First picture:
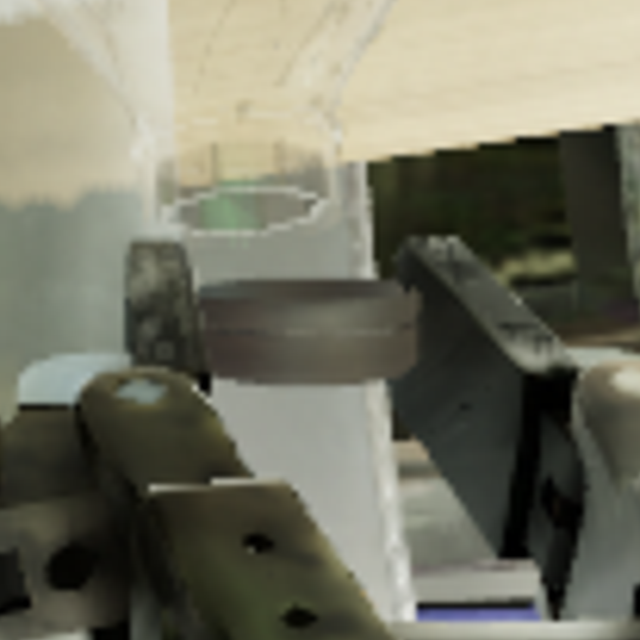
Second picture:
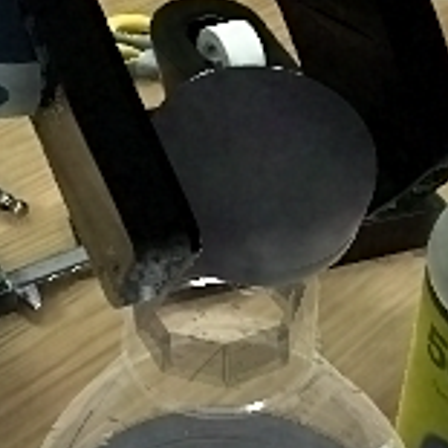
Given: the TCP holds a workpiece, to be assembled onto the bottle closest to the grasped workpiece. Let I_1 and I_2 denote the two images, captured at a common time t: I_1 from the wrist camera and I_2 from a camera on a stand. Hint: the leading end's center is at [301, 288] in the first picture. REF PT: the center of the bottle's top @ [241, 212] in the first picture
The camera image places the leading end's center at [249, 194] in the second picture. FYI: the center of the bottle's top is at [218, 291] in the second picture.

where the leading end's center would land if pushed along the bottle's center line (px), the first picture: [294, 203]
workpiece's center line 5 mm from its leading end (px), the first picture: [302, 331]
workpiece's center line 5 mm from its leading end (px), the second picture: [256, 167]
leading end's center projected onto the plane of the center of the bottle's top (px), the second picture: [248, 261]

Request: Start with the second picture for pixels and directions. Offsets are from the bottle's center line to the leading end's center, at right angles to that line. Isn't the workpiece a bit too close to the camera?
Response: No

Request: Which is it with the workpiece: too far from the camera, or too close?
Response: Too far from the camera, 6 mm.

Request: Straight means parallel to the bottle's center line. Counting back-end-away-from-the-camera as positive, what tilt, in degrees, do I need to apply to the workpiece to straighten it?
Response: 18 degrees
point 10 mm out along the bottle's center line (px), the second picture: [218, 226]
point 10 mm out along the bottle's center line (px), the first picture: [247, 293]

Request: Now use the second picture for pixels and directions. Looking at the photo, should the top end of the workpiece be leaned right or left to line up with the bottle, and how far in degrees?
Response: Left, 8°

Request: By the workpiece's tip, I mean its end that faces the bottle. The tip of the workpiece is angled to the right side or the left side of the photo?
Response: It is angled to the left side.
